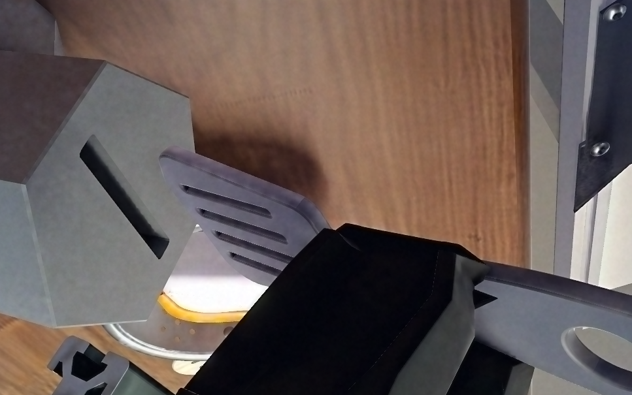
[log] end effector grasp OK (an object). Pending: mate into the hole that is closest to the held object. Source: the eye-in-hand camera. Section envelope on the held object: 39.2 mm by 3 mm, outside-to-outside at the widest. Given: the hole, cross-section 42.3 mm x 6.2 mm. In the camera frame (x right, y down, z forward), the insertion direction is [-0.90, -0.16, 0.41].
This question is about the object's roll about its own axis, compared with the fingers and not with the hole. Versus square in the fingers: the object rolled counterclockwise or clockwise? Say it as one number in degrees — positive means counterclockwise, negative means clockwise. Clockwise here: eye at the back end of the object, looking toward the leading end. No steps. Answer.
-6.1
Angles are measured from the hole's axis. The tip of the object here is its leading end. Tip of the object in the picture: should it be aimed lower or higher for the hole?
lower
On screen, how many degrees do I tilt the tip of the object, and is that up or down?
5.0°, down
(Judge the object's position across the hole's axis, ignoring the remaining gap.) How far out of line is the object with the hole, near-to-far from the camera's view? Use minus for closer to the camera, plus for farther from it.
-8 mm
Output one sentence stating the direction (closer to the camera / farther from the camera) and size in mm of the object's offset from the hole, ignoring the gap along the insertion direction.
The object is 8 mm closer to the camera.
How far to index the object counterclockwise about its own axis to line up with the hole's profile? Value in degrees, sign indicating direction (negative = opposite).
4.4
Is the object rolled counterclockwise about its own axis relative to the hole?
No
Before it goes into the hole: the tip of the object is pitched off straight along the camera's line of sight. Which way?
Away from the lens
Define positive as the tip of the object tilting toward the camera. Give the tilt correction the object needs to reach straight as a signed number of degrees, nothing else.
17.1
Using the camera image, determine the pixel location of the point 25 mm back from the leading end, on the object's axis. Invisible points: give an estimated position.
(278, 239)
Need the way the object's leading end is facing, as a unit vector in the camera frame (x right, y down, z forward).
[-0.72, -0.20, 0.66]
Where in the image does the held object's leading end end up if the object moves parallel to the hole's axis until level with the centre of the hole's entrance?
(106, 195)
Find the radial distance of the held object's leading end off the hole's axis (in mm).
8
